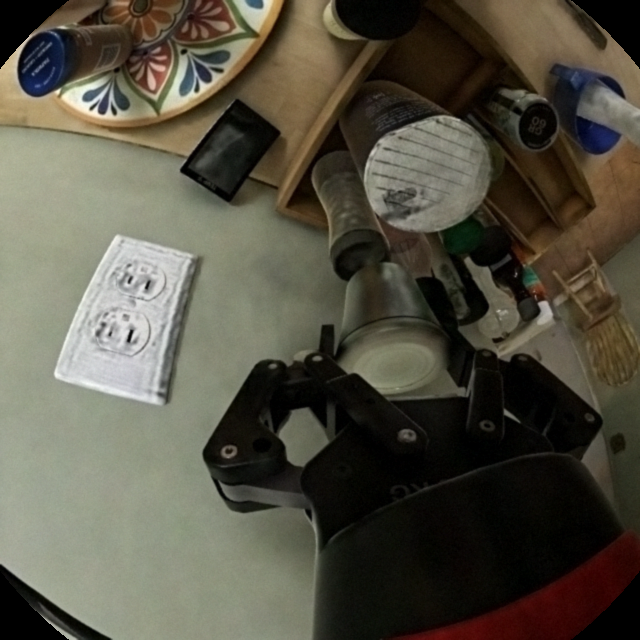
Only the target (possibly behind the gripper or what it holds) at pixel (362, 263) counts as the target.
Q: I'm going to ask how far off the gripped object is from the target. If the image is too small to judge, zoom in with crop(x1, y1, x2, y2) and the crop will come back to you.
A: crop(270, 190, 510, 430)
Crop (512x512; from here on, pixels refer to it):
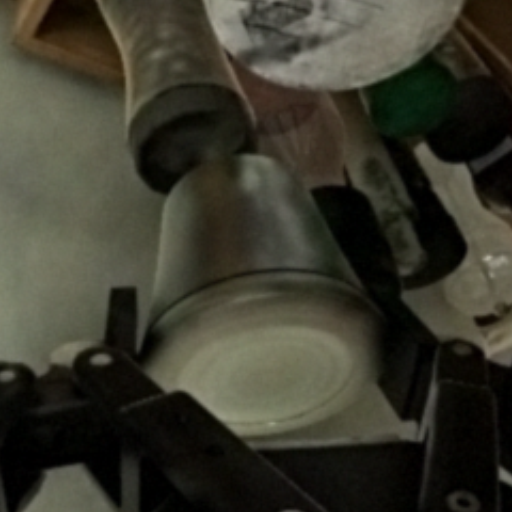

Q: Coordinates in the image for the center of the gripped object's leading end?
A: [238, 215]

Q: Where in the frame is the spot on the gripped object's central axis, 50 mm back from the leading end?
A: [261, 344]

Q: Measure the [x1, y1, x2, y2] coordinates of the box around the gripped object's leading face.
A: [162, 153, 311, 268]

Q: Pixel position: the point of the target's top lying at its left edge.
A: [136, 172]

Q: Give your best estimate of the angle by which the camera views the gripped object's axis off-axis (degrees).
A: 43 degrees

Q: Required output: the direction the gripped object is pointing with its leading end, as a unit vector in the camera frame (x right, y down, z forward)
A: [0.03, -0.74, 0.68]

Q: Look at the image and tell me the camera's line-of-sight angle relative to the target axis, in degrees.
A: 46 degrees

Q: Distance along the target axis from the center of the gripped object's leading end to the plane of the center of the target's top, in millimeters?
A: 28.7 mm

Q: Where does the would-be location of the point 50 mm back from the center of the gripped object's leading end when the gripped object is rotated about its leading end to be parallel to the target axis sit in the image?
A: [270, 358]

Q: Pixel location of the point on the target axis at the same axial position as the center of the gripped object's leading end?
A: [210, 221]

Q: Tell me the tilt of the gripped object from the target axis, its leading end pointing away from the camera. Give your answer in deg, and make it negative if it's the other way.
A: +10

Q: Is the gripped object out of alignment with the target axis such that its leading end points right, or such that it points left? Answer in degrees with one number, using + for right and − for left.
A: +2
